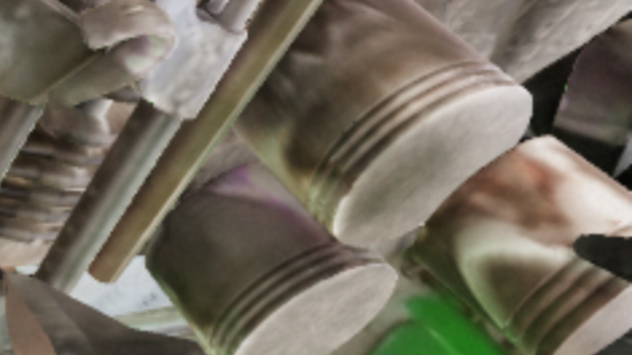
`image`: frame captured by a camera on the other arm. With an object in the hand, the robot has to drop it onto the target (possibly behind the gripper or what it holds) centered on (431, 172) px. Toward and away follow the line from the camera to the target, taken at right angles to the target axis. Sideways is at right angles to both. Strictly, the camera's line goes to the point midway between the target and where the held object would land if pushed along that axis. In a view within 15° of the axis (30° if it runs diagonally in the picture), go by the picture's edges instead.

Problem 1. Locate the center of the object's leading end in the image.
(482,200)
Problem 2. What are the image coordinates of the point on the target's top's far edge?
(462,199)
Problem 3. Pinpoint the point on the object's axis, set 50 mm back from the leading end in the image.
(619,308)
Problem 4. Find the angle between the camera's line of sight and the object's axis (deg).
74°
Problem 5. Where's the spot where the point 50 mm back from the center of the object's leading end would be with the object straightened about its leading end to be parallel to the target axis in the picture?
(608,313)
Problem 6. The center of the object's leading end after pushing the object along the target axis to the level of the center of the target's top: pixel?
(437,159)
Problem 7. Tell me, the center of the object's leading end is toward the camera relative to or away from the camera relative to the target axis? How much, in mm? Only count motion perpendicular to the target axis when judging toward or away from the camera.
Unclear from this view: somewhere between 13 mm toward and 3 mm toward. A closer look or another angle would help.
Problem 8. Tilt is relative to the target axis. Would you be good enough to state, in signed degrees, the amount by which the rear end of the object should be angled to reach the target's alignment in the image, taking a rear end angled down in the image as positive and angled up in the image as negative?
+4°
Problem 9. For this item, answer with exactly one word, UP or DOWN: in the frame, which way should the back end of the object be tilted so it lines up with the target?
DOWN
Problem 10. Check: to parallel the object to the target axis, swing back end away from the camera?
no
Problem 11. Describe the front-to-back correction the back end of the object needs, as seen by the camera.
Leaning toward the camera
